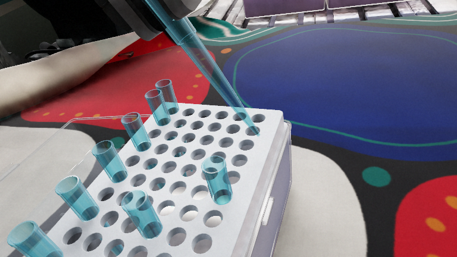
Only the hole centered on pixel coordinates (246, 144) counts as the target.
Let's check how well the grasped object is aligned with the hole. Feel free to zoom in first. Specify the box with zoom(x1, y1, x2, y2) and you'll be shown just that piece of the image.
zoom(210, 80, 310, 180)
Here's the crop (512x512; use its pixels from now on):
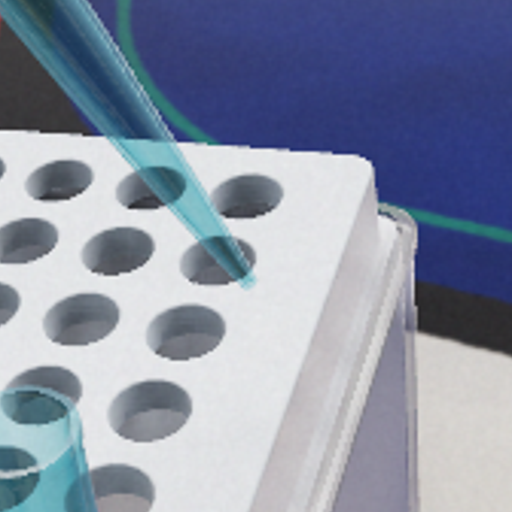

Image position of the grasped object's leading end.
(250, 284)

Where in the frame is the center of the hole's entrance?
(184, 331)

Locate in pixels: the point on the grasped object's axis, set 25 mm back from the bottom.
(92, 71)

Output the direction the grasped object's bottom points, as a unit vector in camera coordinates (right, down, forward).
[0.55, 0.68, 0.48]

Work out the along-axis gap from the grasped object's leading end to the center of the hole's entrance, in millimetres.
9.2 mm

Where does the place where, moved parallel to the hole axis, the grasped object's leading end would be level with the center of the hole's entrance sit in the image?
(261, 361)

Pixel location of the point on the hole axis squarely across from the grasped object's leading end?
(171, 255)

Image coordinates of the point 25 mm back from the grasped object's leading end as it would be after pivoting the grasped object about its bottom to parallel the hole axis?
(216, 38)

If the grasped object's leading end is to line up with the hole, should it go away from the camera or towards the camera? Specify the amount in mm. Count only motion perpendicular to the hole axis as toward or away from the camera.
away, 5.6 mm

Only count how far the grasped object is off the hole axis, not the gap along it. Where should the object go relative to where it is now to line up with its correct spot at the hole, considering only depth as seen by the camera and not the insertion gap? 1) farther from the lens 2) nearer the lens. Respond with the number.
1

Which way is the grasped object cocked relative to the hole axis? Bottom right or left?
right

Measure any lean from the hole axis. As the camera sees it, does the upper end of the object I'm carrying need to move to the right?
Yes

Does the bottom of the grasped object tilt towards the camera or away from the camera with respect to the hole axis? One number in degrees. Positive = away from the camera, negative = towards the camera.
-4

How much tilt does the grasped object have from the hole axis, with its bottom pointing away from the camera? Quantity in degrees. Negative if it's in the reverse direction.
-4

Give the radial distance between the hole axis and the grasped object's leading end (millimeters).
8.5 mm
